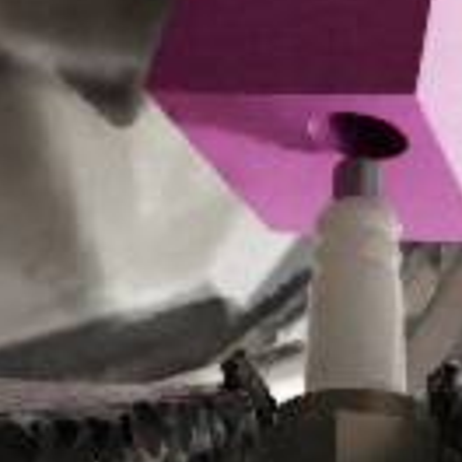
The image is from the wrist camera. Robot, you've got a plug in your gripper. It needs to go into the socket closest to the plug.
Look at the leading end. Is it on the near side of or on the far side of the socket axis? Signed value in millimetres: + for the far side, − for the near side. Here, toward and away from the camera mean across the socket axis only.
4
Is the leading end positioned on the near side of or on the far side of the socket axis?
far side
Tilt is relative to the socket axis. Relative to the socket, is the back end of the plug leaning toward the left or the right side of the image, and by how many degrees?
Toward the right side, 9 degrees
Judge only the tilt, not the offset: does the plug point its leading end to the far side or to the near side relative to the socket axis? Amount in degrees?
far side, 9 degrees
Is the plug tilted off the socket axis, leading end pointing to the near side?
no
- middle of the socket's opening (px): (358, 137)
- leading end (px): (357, 167)
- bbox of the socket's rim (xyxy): [309, 112, 408, 160]
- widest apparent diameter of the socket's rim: 101 px
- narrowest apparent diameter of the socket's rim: 45 px
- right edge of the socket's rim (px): (408, 147)
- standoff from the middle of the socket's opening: 2 mm
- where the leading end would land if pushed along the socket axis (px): (359, 153)
